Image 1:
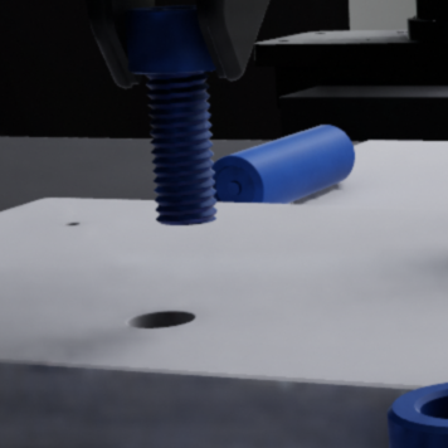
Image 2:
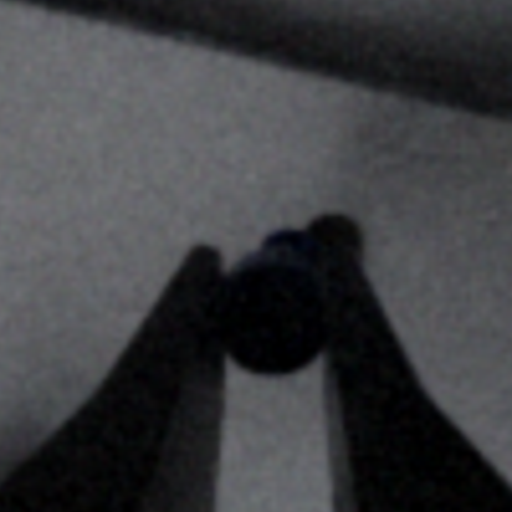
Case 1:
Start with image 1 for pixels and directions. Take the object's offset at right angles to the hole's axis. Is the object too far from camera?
No
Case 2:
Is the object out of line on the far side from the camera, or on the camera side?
On the camera side, 2.9 mm.
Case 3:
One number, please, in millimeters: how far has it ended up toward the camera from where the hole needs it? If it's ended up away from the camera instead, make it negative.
+2.9 mm
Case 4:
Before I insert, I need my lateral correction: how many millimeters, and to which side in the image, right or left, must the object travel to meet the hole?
4.5 mm, left
